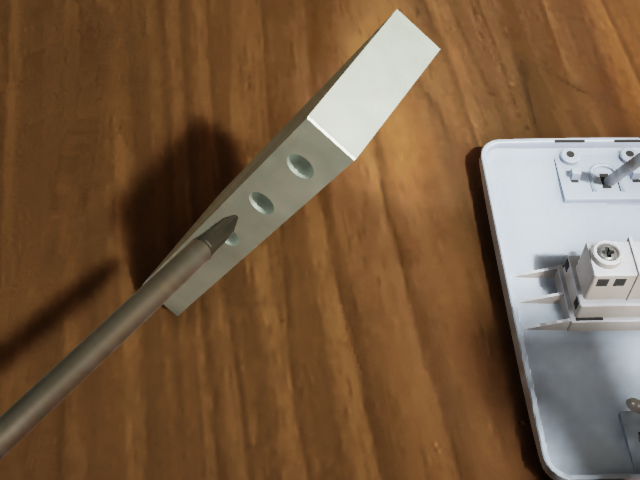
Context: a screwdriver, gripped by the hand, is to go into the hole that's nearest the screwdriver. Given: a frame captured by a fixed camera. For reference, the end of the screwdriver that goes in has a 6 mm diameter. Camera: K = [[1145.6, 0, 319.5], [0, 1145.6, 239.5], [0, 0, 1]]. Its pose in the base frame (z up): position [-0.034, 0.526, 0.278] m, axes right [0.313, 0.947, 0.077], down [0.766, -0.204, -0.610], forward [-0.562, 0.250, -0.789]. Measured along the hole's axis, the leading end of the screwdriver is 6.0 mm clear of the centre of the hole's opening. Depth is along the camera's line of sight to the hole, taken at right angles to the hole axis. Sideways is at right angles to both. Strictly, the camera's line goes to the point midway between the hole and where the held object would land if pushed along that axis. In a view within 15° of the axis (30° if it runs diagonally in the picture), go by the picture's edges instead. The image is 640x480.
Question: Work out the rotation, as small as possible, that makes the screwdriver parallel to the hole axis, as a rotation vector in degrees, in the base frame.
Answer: [8, 7, 1]
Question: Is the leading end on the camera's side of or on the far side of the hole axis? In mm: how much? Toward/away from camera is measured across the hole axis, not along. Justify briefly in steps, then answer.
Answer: Leading end at (236, 216), hole at (261, 203)
Gap along the axis ≈ 6.0 mm
Pushed straight in, it lands at (249, 200)
Its miss has a component of 5.1 px away from the camera
Scale that way ≈ 2.34 px/mm
Offset = 5.1 / 2.34 = 2.2 mm
=> 2.2 mm to the far side
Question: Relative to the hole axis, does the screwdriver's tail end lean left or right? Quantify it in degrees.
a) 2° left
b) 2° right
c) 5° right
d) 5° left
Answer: d
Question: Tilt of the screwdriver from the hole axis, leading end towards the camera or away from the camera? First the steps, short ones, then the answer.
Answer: If it were straight, the screwdriver would be seen about 58° from end-on
It's seen about 48° from end-on
Its tail end leans 58 - 48 = 10° towards the camera, so its leading end points away from the camera
=> away
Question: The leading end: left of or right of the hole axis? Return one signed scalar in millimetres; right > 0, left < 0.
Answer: -2.6
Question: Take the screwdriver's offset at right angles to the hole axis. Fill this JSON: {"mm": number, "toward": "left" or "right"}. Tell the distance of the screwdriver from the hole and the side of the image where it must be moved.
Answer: {"mm": 2.6, "toward": "right"}
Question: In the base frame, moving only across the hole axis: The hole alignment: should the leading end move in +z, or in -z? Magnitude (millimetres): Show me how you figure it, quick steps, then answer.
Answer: Move right ≈ 2.6 mm, along [0.69, 0.62, -0.38]
Move away from the camera ≈ -2.2 mm, along [-0.28, -0.25, -0.93]
z: 2.6 × -0.38 + -2.2 × -0.93 = 1.1 mm
=> 1.1 mm +z
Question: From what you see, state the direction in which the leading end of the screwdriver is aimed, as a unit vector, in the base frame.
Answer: [-0.64, 0.75, -0.19]
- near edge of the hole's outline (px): (266, 196)
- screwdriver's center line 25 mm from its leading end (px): (174, 274)
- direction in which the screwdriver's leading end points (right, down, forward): [0.49, -0.52, 0.70]
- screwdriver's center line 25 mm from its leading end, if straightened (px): (175, 289)
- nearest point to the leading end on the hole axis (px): (248, 219)
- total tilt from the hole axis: 11°
